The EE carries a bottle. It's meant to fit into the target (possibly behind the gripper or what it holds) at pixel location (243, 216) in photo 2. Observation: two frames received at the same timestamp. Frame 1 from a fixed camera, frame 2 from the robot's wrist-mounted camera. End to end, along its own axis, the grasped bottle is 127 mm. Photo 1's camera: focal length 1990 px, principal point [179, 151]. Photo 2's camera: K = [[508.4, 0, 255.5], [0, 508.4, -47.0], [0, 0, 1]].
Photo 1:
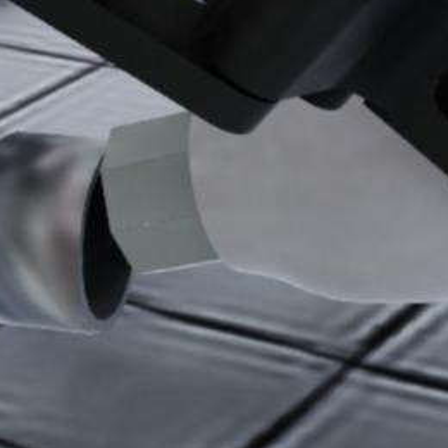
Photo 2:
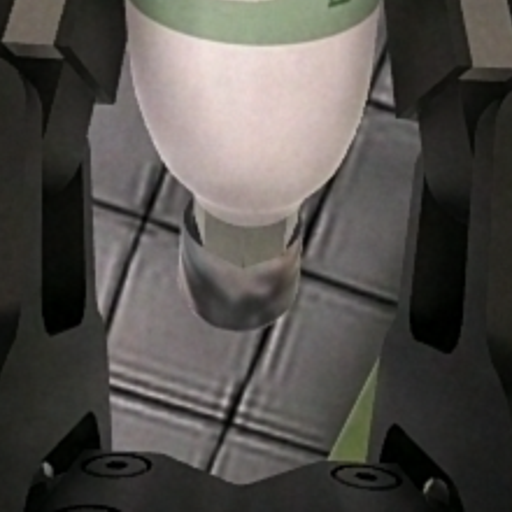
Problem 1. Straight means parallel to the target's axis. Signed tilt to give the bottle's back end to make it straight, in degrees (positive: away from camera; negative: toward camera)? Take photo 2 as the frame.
+17°
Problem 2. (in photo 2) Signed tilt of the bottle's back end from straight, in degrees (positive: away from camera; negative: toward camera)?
-17°
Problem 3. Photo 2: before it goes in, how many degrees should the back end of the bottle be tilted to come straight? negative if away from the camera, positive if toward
-17°
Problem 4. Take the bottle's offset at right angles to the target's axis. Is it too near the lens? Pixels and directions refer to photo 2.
Yes
